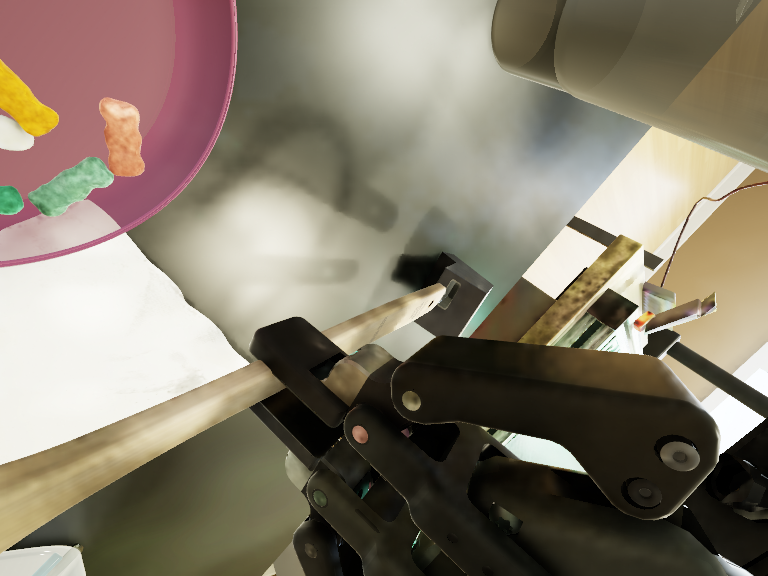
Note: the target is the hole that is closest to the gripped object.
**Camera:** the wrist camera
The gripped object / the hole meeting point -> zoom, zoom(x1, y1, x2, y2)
zoom(380, 230, 490, 340)
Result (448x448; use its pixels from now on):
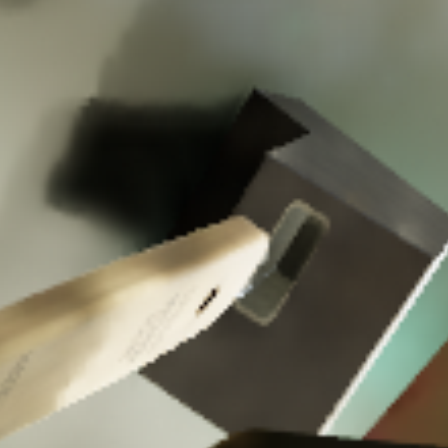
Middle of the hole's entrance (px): (280, 263)
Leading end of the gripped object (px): (235, 264)
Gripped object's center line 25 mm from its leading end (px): (180, 292)
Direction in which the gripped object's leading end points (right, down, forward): [0.47, -0.16, 0.87]
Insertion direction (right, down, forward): [0.41, -0.17, 0.89]
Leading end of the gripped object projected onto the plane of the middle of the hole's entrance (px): (267, 243)
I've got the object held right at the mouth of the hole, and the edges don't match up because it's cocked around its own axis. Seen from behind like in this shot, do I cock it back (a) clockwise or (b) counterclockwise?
b
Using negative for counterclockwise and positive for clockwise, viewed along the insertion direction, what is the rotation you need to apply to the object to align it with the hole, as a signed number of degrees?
-3°
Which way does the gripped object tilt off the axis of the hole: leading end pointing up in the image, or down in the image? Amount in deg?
1° down
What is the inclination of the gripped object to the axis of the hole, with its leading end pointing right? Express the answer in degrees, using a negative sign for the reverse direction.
+4
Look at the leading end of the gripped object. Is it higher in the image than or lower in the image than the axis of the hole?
Higher
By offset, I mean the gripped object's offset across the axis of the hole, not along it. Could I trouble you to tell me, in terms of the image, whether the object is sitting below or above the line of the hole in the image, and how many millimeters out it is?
Above, 3.6 mm
